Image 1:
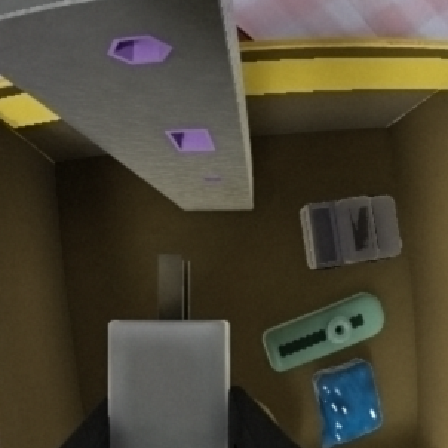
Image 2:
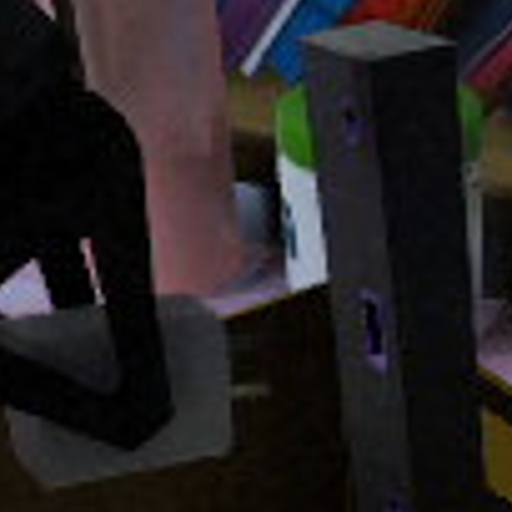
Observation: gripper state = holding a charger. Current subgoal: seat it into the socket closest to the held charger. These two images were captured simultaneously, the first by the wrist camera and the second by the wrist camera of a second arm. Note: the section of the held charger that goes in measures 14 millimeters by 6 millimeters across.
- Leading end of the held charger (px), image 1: (174, 257)
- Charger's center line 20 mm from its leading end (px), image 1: (174, 337)

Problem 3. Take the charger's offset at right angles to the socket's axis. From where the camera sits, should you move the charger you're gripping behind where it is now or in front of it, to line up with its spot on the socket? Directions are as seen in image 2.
In front

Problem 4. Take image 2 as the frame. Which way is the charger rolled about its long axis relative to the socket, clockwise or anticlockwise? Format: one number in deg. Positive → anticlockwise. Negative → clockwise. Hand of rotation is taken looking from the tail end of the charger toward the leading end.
-2.3
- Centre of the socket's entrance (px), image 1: (191, 141)
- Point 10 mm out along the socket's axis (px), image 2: (339, 341)

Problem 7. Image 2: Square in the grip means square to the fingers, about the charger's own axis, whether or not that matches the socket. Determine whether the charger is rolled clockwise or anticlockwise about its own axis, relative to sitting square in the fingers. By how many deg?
8.6 degrees anticlockwise
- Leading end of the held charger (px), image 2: (265, 363)

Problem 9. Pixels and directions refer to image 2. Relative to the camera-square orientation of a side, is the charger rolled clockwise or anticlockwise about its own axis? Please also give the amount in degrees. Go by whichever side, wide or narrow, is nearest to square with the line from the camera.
Hard to tell from this view: somewhere between 57.0 degrees clockwise and 16.0 degrees clockwise. I'd look again from closer, or from another side.

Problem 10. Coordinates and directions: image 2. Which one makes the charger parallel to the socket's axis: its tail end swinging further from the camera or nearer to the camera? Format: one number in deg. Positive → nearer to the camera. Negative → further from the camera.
-4.8
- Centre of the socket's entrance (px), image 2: (374, 331)
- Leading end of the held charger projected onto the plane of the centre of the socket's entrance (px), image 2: (366, 333)
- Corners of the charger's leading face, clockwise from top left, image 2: (259, 332), (270, 339), (271, 394), (261, 386)
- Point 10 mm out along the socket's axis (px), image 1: (191, 179)
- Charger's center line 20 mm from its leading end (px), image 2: (193, 375)

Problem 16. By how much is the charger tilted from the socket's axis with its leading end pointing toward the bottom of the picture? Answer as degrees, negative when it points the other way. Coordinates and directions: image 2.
5.6

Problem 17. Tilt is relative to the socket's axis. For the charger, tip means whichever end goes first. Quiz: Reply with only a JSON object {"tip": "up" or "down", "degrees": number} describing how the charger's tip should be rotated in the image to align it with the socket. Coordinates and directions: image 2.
{"tip": "up", "degrees": 5.6}
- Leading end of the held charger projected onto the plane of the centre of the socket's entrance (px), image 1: (175, 144)
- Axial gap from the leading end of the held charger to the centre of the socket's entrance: 29.4 mm
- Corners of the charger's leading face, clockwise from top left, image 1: (157, 253), (182, 253), (189, 261), (167, 261)
